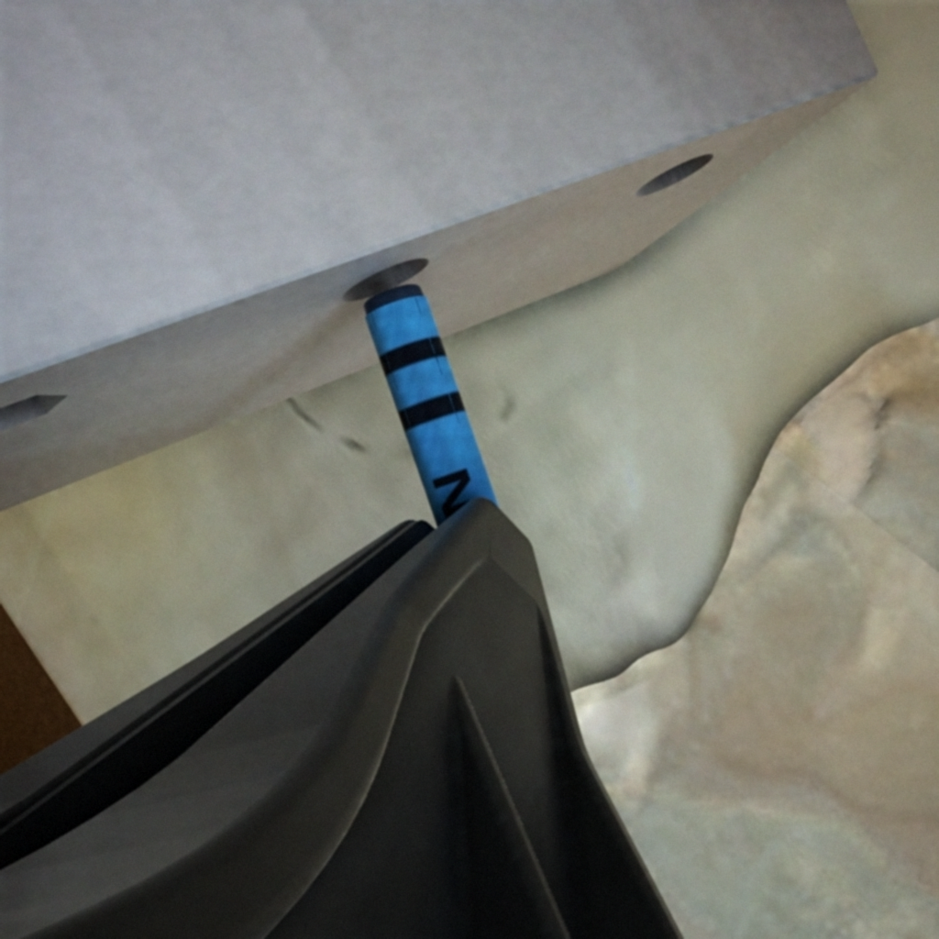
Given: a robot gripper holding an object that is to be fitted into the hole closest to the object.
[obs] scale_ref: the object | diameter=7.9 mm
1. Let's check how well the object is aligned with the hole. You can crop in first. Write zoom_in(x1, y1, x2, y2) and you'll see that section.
zoom_in(240, 200, 550, 510)
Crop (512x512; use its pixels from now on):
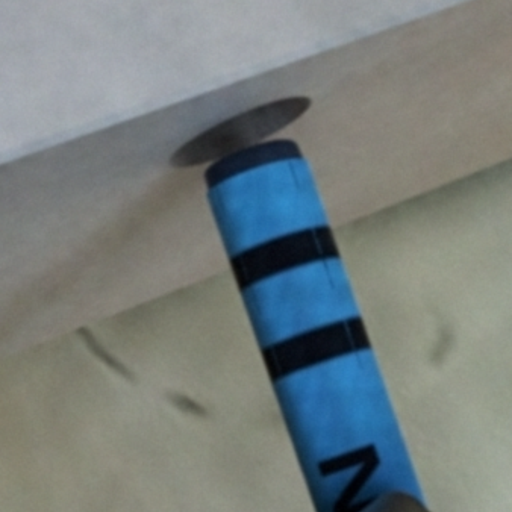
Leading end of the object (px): (248, 155)
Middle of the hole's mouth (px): (240, 132)
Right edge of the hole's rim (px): (311, 100)
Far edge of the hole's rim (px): (246, 147)
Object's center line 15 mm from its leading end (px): (315, 347)
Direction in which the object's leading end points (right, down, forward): [-0.33, -0.94, 0.01]
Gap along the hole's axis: 1.9 mm
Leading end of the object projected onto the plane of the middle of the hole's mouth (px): (238, 131)
